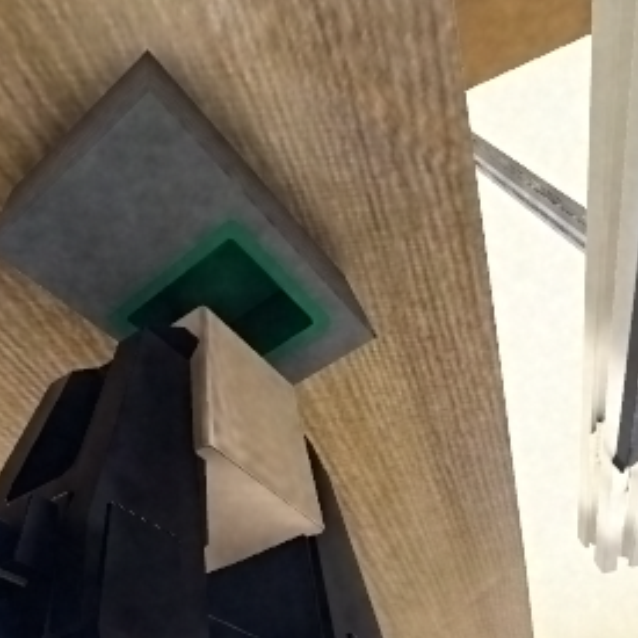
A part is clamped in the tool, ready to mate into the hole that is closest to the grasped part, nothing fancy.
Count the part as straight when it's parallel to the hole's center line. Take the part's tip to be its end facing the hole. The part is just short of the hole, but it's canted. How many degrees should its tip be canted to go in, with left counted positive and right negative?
+4°

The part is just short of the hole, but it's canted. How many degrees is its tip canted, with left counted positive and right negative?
-4°

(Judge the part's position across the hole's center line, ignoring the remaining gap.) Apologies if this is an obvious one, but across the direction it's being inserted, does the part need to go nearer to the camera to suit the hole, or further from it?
nearer

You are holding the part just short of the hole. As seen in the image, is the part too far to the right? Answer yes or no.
No

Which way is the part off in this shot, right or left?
It's off to the left.

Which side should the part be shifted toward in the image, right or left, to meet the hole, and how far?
Right, 7 mm
